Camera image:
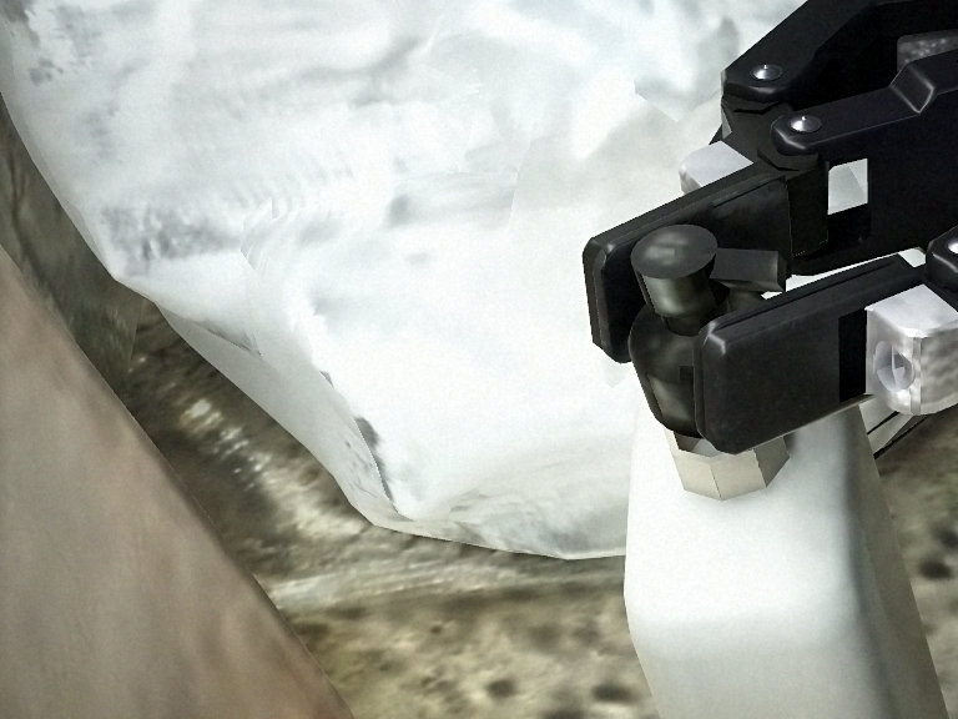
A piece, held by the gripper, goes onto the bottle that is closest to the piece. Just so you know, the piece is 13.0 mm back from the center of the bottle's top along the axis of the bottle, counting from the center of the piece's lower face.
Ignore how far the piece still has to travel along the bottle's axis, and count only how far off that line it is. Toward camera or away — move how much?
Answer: 8.5 mm away from the camera.

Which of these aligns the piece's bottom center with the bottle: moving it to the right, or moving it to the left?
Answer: Left

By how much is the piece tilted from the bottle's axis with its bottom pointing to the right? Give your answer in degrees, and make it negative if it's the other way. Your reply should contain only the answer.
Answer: 1

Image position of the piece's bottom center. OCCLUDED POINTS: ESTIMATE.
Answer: (724, 391)

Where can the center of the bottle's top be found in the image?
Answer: (719, 422)

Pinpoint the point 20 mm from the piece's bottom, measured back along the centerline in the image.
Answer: (690, 300)

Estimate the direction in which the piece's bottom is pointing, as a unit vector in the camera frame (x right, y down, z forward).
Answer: [0.31, 0.73, 0.61]

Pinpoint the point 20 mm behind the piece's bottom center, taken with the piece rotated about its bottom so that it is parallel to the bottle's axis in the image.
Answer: (693, 299)

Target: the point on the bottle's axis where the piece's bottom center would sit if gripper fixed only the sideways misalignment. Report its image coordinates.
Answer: (699, 365)

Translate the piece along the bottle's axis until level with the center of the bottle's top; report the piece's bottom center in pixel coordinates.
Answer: (743, 449)
